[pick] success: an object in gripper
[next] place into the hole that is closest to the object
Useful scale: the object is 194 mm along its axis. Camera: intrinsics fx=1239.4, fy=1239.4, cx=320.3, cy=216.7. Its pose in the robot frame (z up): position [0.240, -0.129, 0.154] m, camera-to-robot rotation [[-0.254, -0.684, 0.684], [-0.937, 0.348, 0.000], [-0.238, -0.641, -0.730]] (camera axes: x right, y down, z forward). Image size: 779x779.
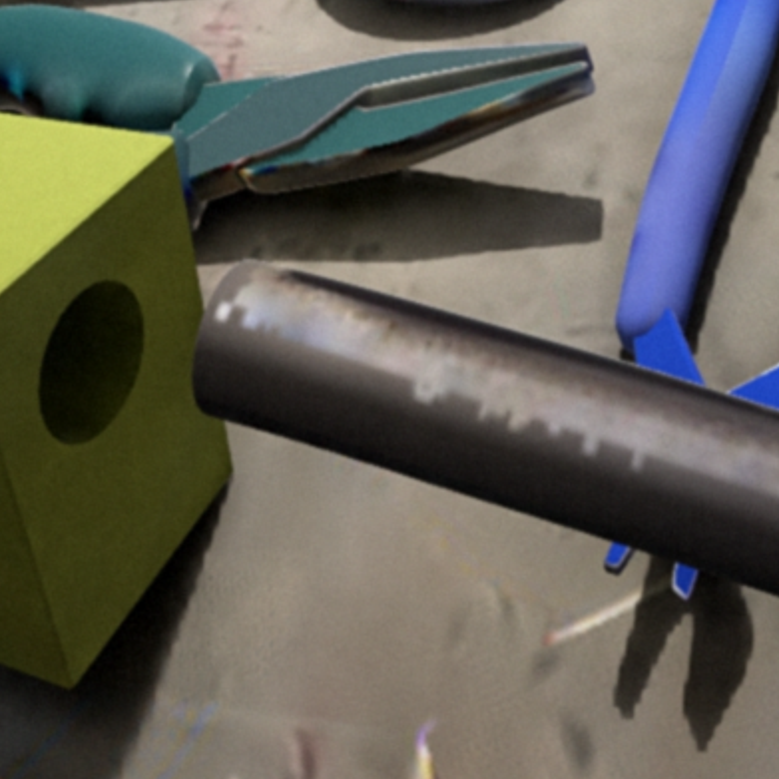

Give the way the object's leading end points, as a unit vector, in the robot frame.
[0.59, 0.79, 0.16]

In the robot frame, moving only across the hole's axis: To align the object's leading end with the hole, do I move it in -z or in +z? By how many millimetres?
5.2 mm -z

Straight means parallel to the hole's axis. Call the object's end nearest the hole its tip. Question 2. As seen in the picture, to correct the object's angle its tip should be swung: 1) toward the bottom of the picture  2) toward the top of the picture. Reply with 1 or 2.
1

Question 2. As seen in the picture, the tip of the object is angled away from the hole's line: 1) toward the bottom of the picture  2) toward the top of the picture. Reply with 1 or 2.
2

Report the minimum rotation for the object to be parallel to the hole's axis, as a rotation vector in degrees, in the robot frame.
[-7, 6, -1]

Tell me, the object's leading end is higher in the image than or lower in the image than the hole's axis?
Higher

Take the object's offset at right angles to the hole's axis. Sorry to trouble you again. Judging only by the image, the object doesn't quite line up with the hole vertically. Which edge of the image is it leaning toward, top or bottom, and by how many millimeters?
Top, 6.2 mm

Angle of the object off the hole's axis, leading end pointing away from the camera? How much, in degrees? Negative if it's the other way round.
-9

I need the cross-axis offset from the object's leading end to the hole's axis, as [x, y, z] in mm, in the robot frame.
[-3.3, 2.6, -5.2]

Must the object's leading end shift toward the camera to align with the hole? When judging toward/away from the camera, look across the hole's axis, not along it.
No

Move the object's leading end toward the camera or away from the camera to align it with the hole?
Away
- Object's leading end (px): x=225, y=335
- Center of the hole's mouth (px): x=94, y=362
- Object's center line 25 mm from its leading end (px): x=443, y=398
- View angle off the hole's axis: 56°
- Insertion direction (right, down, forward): [-0.90, -0.14, 0.42]
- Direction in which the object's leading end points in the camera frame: [-0.93, -0.23, 0.29]
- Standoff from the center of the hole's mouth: 17.5 mm
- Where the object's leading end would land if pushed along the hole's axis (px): x=95, y=307
